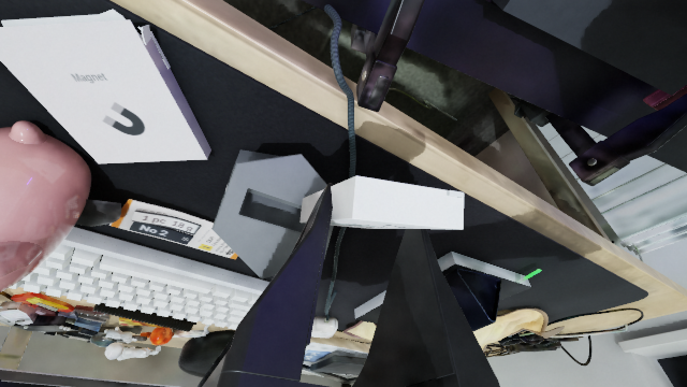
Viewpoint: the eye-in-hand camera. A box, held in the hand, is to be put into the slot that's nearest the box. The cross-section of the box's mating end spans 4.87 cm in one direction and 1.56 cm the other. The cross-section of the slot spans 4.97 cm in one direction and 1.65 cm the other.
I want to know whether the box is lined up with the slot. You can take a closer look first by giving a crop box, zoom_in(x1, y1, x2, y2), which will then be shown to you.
zoom_in(170, 67, 490, 387)
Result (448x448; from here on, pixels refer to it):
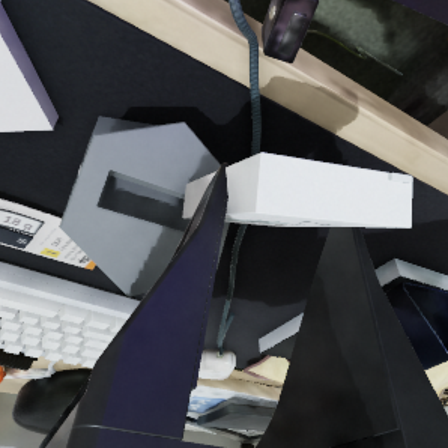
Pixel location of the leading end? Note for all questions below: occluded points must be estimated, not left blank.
(234, 206)
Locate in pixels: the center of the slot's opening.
(158, 205)
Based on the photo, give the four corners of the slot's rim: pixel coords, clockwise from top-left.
(109, 169), (213, 204), (203, 238), (96, 206)
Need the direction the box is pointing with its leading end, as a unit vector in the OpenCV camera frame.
[-0.35, 0.11, 0.93]
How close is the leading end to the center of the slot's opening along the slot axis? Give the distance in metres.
Hard to tell from nearly end-on: about 0.0000 to 0.0200 m. A look from the side would settle it.
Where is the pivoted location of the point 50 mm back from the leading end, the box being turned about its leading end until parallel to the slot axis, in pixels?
(289, 202)
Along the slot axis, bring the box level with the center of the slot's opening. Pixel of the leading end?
(230, 206)
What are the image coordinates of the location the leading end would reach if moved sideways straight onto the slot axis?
(161, 204)
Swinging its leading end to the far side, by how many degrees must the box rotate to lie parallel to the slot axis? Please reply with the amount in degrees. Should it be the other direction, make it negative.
-4
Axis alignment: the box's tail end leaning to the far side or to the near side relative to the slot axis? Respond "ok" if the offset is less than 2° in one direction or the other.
Near side
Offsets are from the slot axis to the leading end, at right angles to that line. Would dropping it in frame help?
No
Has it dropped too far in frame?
Yes
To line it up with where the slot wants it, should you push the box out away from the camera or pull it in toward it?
Pull in
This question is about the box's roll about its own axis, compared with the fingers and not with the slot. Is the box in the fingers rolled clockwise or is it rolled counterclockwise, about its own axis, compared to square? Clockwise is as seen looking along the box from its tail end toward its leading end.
Counterclockwise
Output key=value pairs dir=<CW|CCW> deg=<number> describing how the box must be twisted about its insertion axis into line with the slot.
dir=CW deg=11
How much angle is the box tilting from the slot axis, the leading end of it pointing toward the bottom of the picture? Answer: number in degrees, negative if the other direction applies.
1
